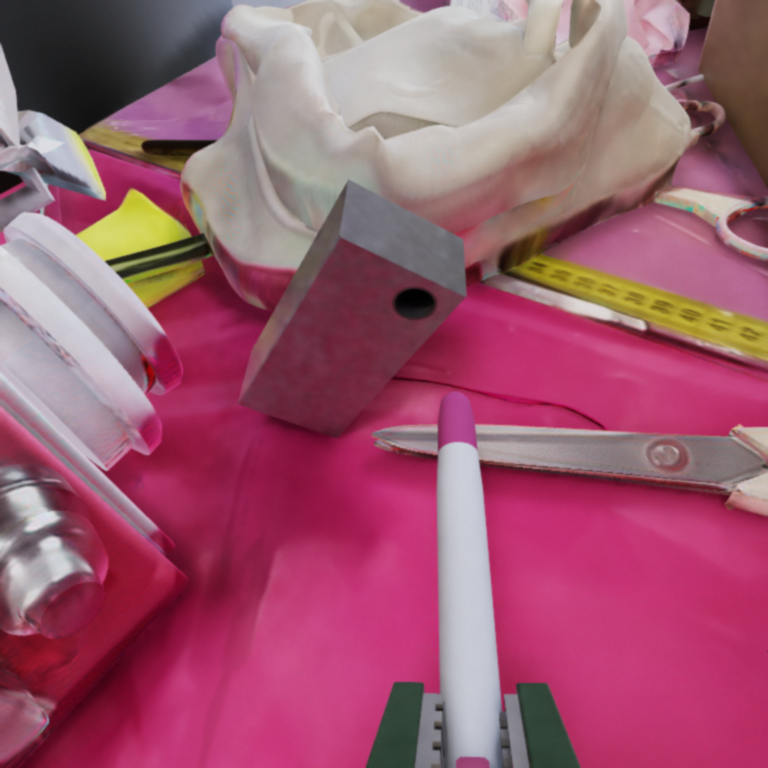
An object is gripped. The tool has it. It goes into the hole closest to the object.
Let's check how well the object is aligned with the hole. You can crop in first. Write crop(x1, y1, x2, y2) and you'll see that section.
crop(320, 240, 600, 520)
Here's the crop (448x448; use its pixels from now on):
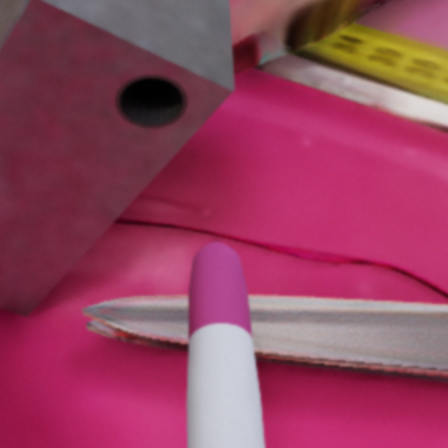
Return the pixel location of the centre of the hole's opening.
x=151, y=102
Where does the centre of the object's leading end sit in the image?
x=215, y=251
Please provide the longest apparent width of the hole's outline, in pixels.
64 px
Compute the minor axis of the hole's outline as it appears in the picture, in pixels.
47 px
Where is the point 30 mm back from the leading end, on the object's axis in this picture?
x=224, y=428
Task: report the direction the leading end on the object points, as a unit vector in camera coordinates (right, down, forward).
[0.05, -0.70, 0.72]
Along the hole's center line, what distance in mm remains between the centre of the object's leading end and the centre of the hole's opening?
26.4 mm
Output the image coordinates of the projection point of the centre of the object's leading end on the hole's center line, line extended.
x=148, y=230
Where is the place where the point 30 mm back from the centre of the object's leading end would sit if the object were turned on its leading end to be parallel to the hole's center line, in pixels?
x=222, y=442
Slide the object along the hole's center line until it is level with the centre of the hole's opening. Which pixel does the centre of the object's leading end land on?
x=211, y=123
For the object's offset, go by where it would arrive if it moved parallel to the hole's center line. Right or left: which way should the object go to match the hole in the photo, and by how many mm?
Left, 9.6 mm
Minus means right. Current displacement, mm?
-9.6 mm
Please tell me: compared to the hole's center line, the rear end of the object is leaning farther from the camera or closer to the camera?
Closer
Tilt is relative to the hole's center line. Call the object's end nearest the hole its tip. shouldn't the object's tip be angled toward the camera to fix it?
yes
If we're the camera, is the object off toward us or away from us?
away from us
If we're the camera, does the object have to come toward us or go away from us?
toward us
